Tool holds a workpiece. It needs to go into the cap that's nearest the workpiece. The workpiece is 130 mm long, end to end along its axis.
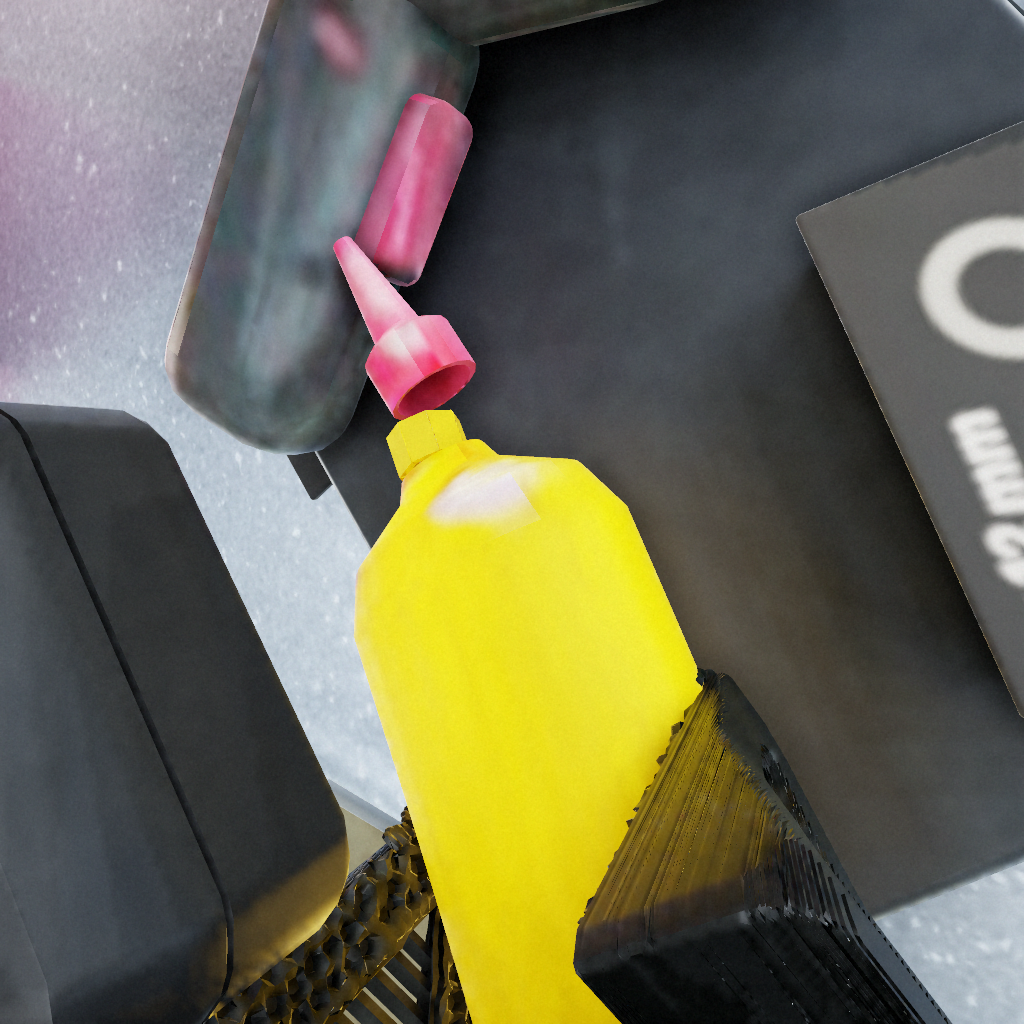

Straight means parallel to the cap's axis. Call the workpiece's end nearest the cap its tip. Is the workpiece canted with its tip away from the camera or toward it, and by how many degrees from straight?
Tip away from the camera, 10°
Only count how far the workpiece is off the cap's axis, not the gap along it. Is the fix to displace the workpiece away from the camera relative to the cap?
No
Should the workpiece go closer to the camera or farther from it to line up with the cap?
Closer
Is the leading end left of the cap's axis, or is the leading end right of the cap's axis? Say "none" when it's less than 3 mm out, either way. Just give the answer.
left
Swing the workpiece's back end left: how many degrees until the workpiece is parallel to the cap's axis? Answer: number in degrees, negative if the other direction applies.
-10
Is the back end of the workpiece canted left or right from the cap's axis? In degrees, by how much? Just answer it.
10° left
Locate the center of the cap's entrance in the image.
(434,390)
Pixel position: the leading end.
(423,429)
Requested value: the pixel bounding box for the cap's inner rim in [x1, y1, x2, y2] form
[397, 364, 469, 414]
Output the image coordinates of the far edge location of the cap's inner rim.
(440,402)
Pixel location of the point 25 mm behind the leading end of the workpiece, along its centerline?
(462,540)
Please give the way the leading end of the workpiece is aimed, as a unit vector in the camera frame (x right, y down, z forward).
[-0.34, -0.88, 0.33]
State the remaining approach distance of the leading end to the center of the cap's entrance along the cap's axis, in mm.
5 mm
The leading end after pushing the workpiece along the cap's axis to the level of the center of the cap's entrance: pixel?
(410,407)
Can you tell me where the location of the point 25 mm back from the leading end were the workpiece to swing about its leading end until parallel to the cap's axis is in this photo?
(486,534)
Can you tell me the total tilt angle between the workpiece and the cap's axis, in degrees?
14
